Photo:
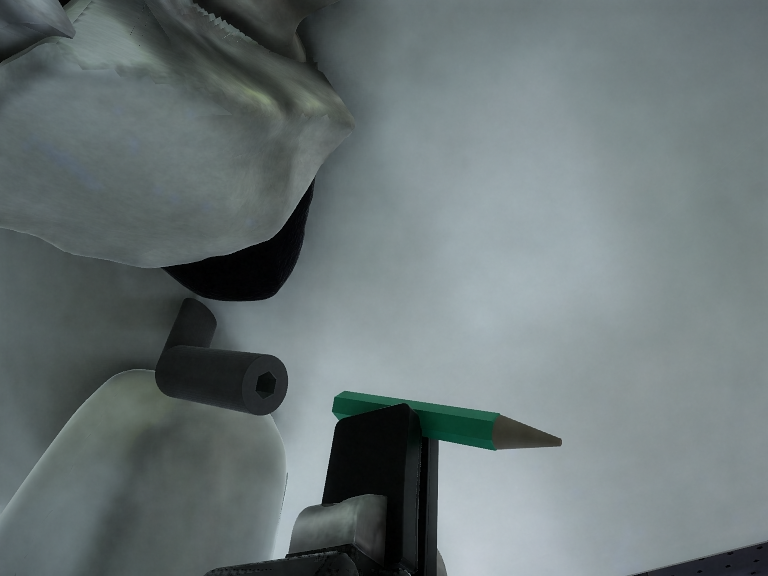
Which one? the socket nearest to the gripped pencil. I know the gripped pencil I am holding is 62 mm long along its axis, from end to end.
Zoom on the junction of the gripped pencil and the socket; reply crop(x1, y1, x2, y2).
crop(220, 300, 430, 510)
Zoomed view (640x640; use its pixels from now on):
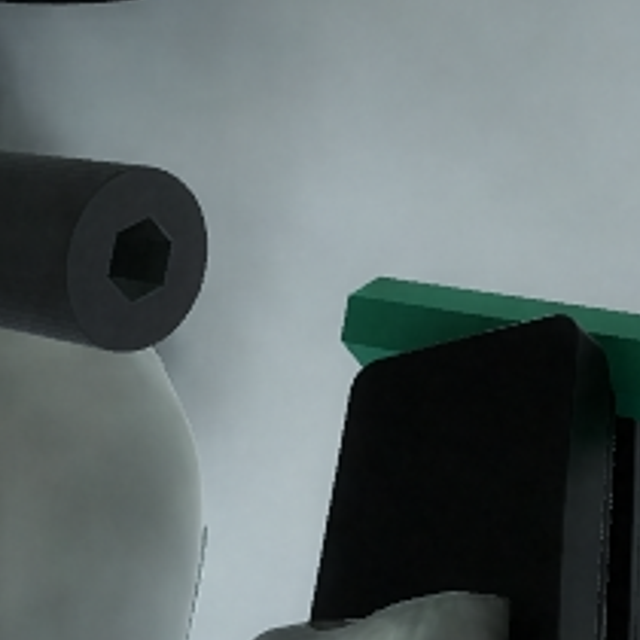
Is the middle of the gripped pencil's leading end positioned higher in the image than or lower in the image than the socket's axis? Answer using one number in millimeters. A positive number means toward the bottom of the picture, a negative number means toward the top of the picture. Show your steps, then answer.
Leading end at (367, 321), socket at (140, 259)
Gap along the axis ≈ 34.8 mm
Pushed straight in, it lands at (118, 278)
Its miss has a component of 22.7 px toward the bottom of the picture
Scale that way ≈ 9.68 px/mm
Offset = 22.7 / 9.68 = 2.3 mm
Answer: +2.3
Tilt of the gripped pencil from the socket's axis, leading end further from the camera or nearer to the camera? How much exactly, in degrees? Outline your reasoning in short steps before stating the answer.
Leading end at (367, 321)
20 mm back along its center line: (544, 351)
If it were straight, that would be at (544, 351)
The difference has a component of 0.4 px nearer to the camera
At about 6.63 px/mm, that's 0.4 / 6.63 = 0.1 mm
Its rear end leans asin(0.1 / 20) = 0° that way
Answer: 0°
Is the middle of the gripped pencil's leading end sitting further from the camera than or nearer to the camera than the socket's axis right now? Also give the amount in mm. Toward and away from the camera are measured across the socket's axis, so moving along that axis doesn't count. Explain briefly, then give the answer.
Leading end at (367, 321), socket at (140, 259)
Gap along the axis ≈ 34.8 mm
Pushed straight in, it lands at (118, 278)
Its miss has a component of 17.4 px nearer to the camera
Scale that way ≈ 7.21 px/mm
Offset = 17.4 / 7.21 = 2.4 mm
Answer: Nearer, 2.4 mm
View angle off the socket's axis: 42°
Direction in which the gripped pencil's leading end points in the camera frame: [-0.80, 0.01, 0.60]
